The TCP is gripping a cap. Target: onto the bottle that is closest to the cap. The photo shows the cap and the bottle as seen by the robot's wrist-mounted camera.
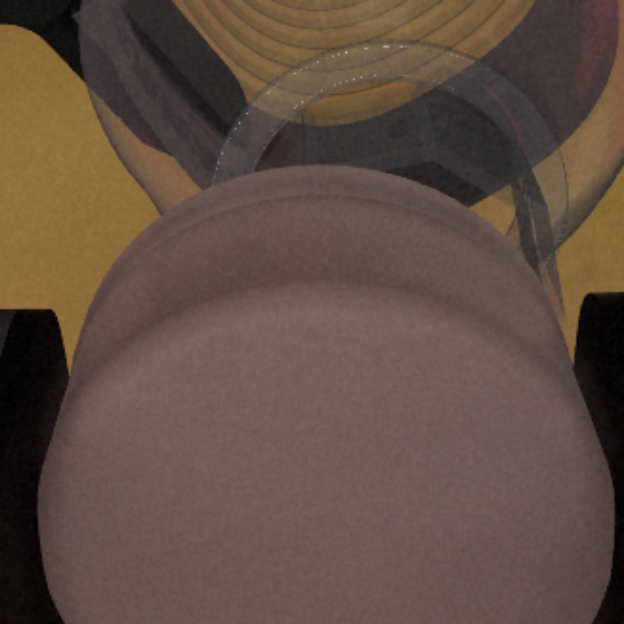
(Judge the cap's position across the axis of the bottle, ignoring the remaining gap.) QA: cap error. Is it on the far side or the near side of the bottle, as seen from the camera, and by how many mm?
Near side, 4.0 mm
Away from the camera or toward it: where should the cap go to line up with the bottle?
Away from it
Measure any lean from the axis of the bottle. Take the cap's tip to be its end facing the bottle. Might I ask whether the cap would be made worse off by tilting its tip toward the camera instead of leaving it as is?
No
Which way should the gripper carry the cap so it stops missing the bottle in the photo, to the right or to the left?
It should carry it to the right.
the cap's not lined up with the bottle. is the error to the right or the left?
to the left
